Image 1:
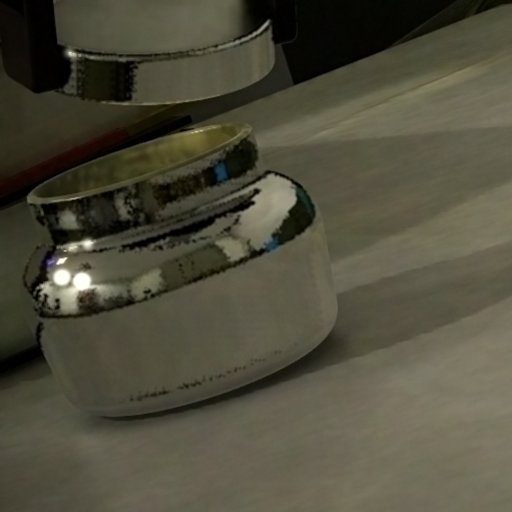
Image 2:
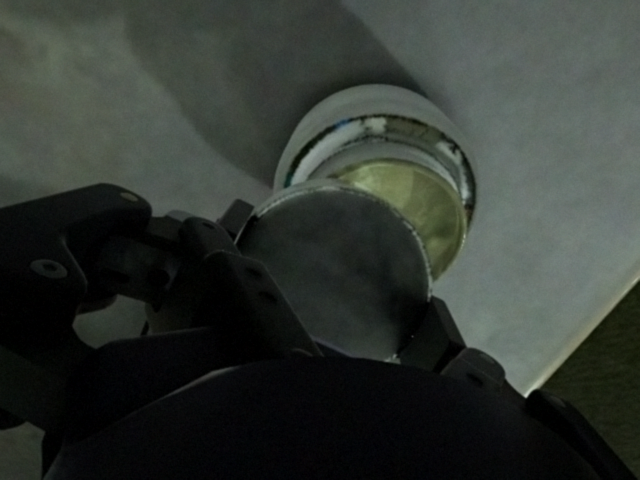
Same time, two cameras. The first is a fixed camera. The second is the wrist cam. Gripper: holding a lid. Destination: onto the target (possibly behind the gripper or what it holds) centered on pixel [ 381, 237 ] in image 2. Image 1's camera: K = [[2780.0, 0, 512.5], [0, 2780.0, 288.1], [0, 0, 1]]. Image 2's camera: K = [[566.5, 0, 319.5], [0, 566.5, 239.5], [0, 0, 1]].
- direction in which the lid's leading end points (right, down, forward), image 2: [0.01, -0.26, 0.97]
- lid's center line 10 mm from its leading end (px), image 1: (152, 28)

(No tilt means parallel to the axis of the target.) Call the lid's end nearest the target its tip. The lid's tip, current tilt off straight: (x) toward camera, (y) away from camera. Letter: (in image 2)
y

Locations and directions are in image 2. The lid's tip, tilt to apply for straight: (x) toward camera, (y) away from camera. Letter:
x
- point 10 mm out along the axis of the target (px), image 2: (383, 253)
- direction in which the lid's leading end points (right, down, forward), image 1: [0.00, 0.92, 0.40]
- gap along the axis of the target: 20.9 mm

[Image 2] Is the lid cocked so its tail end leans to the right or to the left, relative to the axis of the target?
right

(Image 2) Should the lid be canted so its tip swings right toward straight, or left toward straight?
Right
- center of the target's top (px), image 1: (138, 160)
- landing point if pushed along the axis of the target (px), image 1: (179, 139)
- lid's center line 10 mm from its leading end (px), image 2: (329, 284)
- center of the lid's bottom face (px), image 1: (154, 64)

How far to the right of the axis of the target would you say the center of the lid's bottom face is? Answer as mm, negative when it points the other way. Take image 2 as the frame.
-18.4
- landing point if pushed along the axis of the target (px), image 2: (329, 238)
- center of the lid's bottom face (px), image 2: (329, 274)
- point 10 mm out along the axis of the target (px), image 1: (126, 123)

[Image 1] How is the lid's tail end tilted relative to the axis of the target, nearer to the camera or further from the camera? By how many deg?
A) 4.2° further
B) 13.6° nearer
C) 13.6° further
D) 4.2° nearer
B

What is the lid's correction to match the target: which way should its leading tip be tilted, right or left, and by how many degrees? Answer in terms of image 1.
Right, 13.9 degrees

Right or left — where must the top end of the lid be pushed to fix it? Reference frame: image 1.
It must be pushed to the left.
